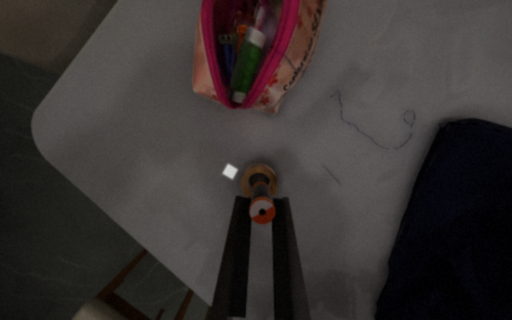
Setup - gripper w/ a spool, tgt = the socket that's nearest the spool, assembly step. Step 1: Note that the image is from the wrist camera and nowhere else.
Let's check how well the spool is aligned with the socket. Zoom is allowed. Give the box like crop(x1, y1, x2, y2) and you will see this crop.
crop(210, 130, 310, 230)
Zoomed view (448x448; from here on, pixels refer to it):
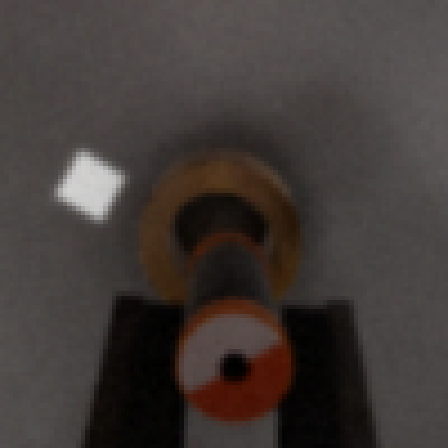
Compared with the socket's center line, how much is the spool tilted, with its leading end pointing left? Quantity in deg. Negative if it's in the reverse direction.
+1.2
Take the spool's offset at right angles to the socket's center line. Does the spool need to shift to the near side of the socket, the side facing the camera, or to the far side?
far
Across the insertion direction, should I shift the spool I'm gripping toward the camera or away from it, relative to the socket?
I should shift it away from the camera.
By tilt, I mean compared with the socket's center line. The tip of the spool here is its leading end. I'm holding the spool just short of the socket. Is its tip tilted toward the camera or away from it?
Away from the camera.
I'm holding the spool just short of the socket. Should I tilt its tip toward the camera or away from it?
Toward the camera.
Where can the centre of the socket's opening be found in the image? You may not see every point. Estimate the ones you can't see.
(219, 244)
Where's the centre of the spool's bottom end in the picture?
(227, 270)
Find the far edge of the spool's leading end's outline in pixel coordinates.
(226, 308)
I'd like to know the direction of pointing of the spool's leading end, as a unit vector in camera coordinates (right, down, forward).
[0.01, -0.07, 1.00]
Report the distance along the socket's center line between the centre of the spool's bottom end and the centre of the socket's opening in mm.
Can't tell exactly from this far: probably 23 to 43 mm. A closer look would settle it.
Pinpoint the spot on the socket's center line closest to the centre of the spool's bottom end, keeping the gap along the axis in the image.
(217, 280)
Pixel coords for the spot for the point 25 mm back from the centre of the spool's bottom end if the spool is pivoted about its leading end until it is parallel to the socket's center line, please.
(226, 314)
